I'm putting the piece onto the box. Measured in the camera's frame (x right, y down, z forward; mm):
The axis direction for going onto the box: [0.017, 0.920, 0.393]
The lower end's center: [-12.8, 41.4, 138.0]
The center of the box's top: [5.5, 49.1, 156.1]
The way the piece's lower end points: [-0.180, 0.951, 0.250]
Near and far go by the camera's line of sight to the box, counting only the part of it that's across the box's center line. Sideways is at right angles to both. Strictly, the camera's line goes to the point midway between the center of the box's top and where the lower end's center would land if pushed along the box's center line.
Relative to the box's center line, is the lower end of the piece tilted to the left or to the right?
left

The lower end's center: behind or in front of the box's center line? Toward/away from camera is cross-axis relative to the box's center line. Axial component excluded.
in front

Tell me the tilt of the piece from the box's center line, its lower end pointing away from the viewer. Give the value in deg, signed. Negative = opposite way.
-8

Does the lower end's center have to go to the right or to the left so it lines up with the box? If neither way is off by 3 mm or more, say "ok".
right
